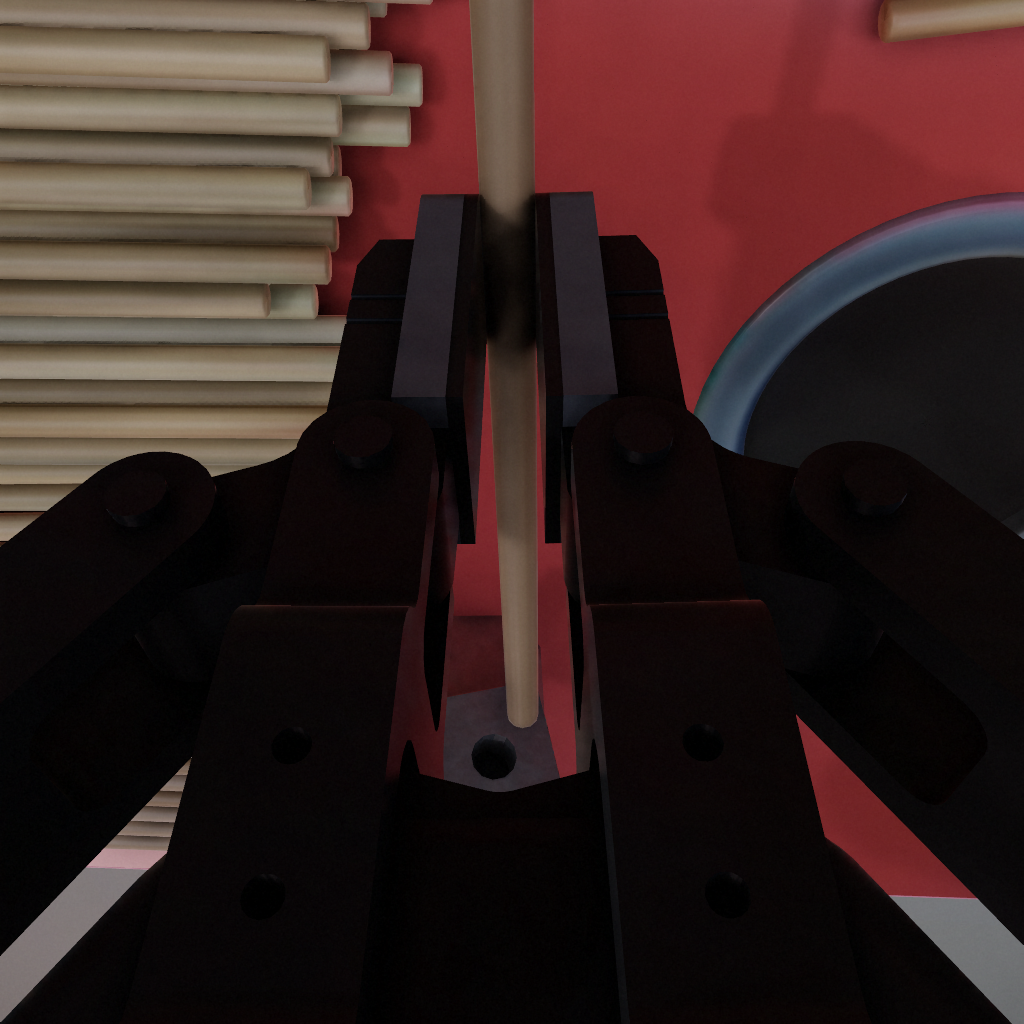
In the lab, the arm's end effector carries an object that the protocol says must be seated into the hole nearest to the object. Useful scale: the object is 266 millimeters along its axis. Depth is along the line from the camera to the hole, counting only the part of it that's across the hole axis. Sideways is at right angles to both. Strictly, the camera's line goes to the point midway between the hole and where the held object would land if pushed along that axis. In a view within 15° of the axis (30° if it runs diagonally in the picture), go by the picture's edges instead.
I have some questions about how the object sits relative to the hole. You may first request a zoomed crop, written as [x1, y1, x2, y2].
[400, 600, 610, 810]
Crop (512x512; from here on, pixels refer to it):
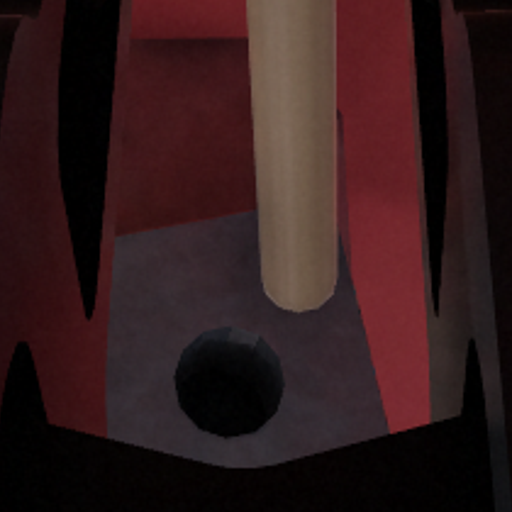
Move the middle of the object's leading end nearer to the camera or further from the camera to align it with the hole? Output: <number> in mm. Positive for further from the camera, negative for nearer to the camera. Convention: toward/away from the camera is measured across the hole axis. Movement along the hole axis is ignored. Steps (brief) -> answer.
Leading end at [299, 280], hole at [229, 381]
Gap along the axis ≈ 8.7 mm
Pushed straight in, it lands at [289, 306]
Its miss has a component of 92.3 px further from the camera
Scale that way ≈ 10.8 px/mm
Offset = 92.3 / 10.8 = 8.5 mm
So: -8.5
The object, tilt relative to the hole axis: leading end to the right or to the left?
Right
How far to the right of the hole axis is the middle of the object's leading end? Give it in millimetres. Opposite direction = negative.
2.6
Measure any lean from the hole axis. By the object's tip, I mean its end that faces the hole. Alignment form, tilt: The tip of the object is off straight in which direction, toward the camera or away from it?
The tip is off straight by 10° toward the camera.
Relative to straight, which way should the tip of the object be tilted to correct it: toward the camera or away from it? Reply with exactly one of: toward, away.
away
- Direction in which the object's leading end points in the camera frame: [0.02, 0.65, 0.76]
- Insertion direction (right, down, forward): [-0.10, 0.46, 0.88]
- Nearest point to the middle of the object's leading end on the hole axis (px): [237, 358]
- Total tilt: 15°
